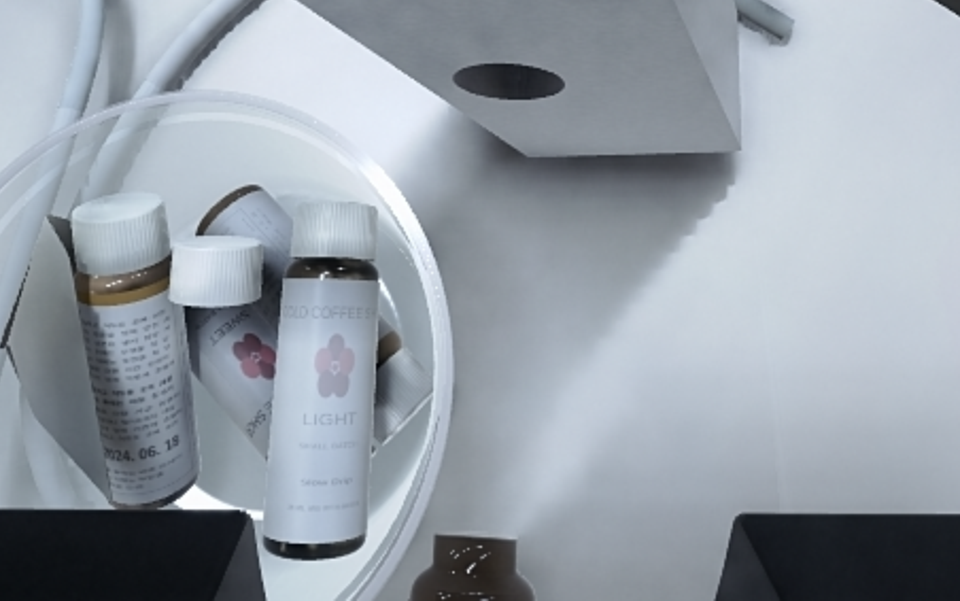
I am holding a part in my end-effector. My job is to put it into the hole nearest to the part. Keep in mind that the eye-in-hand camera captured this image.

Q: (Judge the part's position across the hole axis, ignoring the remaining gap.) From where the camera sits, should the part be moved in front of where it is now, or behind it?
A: in front

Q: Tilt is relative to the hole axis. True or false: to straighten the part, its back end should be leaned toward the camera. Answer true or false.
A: false

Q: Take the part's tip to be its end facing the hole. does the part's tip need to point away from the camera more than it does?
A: no

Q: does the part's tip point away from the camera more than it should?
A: yes
